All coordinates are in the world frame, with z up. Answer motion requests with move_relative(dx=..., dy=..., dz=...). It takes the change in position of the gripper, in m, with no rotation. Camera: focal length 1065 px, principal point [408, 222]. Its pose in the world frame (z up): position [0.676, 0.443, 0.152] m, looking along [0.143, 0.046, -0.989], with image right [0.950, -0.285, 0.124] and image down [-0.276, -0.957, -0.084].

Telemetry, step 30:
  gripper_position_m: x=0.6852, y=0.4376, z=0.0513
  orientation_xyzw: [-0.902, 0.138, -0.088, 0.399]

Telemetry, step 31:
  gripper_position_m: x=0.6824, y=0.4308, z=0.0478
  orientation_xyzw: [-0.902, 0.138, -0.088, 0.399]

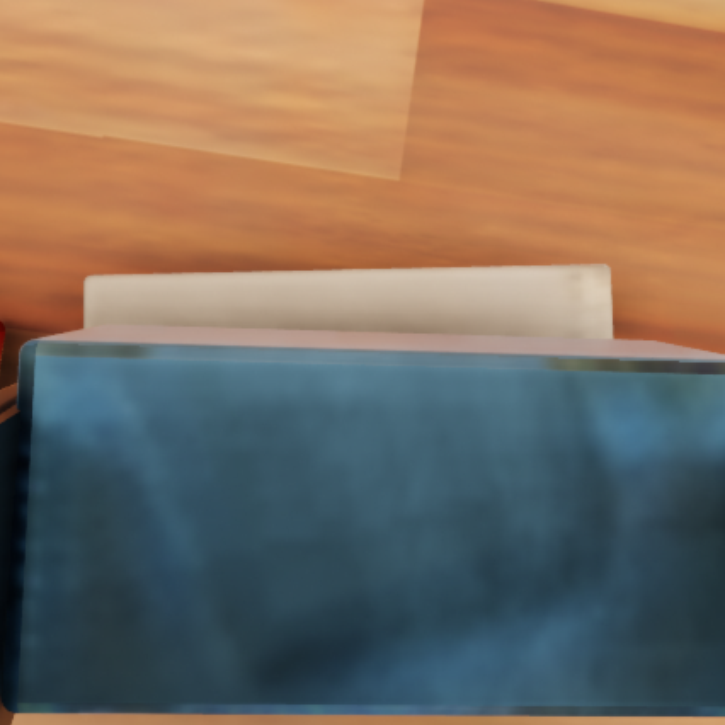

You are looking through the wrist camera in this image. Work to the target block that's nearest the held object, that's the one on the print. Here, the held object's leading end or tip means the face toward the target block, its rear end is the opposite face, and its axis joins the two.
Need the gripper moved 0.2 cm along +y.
move_relative(dx=0.0000, dy=0.0020, dz=0.0000)
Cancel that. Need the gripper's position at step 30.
x=0.6852, y=0.4376, z=0.0513
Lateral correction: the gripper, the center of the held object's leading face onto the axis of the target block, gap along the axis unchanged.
move_relative(dx=0.0004, dy=0.0069, dz=0.0000)
